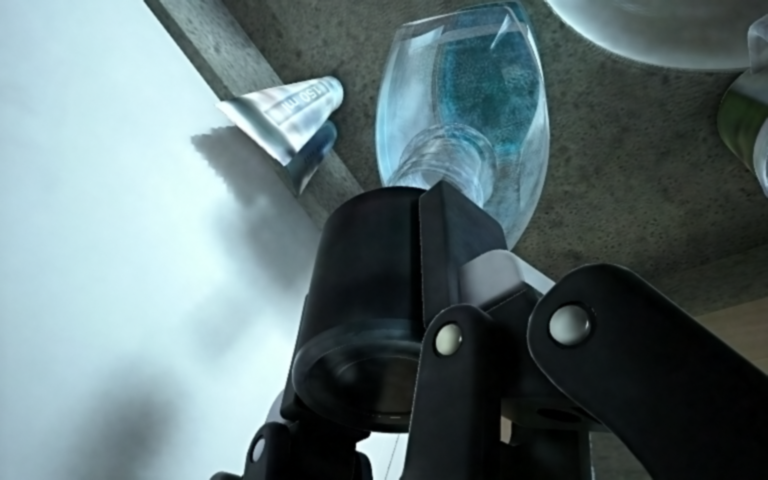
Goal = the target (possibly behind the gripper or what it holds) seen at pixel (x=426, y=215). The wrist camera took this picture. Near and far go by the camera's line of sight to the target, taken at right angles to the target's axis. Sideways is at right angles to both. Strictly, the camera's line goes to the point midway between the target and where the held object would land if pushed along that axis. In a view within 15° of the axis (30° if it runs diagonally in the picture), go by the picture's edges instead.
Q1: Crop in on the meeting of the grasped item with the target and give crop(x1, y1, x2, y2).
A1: crop(220, 0, 680, 460)
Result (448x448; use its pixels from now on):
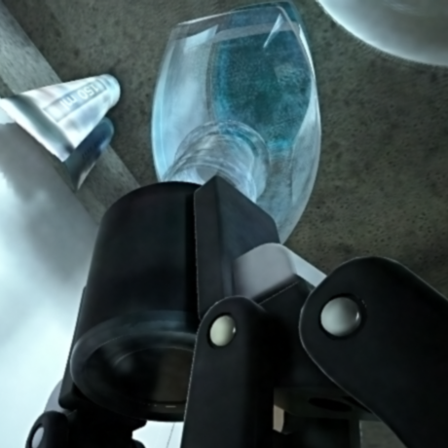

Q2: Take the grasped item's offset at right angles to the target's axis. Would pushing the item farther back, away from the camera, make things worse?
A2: No

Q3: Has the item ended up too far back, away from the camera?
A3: No

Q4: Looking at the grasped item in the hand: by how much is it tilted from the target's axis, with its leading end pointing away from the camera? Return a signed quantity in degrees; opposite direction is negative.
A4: -7

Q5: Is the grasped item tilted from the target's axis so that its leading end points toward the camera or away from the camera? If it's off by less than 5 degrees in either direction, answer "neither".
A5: toward

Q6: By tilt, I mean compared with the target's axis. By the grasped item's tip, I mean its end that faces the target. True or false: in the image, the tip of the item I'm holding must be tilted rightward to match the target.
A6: True

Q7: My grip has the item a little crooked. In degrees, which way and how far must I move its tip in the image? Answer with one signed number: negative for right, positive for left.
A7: -17°
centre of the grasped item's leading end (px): (172,241)
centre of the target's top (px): (200,210)
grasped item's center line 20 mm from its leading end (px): (169,297)
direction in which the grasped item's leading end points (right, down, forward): [0.06, -0.67, 0.74]
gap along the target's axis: 35.4 mm
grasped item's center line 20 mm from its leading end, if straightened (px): (151,282)
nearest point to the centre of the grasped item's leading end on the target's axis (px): (175,263)
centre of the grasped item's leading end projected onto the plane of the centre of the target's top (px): (199,191)
